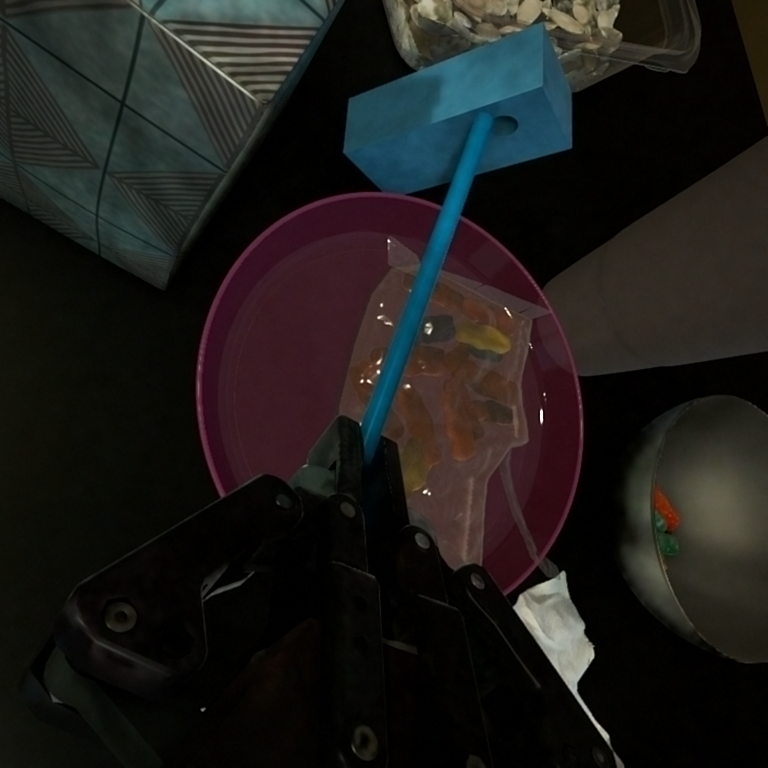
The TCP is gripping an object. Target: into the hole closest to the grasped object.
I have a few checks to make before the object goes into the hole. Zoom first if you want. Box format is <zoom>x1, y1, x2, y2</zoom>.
<zoom>410, 80, 560, 230</zoom>
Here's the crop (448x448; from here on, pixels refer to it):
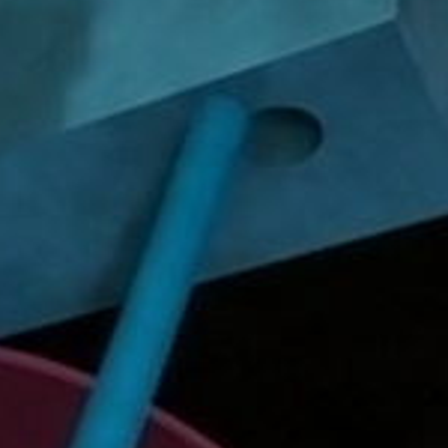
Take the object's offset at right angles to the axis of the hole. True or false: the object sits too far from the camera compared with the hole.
False
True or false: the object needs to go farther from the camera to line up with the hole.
True
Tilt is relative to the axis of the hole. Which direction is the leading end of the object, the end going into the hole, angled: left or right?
right
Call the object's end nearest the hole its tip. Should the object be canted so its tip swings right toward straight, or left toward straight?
Left
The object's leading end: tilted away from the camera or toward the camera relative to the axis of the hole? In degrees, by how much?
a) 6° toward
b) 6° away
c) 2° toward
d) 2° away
b
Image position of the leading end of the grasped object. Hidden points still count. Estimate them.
(225, 114)
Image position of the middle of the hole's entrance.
(277, 137)
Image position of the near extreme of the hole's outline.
(278, 106)
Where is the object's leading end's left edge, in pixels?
(198, 110)
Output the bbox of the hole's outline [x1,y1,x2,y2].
[231, 106, 323, 167]
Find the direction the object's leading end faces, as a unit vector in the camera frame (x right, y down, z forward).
[0.33, -0.89, 0.31]
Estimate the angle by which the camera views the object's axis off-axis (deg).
47°
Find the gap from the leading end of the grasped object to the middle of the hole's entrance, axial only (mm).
3.1 mm
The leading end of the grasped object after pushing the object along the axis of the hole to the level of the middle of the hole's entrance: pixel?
(225, 94)
